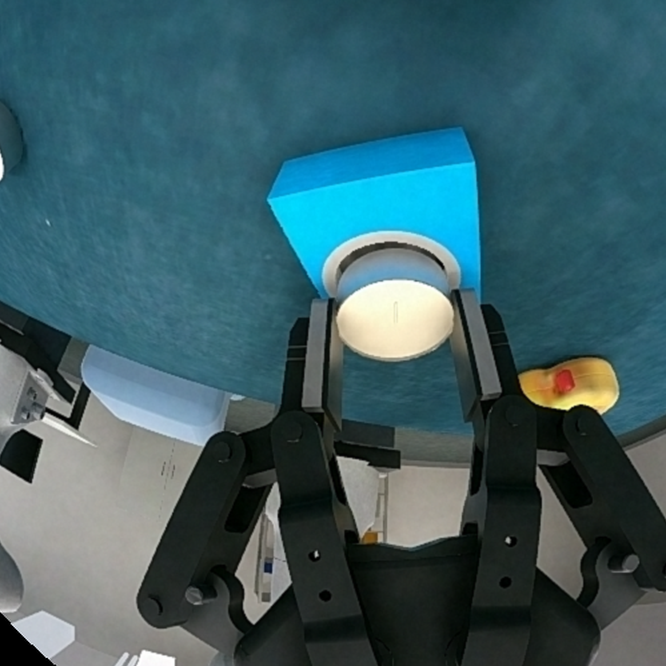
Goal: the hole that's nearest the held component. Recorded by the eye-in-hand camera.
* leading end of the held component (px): (393, 292)
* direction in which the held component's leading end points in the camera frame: [-0.02, -0.63, 0.77]
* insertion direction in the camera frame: [0.03, -0.76, 0.65]
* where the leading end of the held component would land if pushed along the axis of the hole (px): (393, 283)
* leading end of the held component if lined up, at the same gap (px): (391, 292)
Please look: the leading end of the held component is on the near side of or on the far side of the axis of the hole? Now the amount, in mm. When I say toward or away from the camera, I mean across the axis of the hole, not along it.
far side, 0.2 mm
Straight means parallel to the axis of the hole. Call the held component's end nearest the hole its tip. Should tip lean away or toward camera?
toward
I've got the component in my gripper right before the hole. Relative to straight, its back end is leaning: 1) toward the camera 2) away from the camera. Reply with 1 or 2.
1
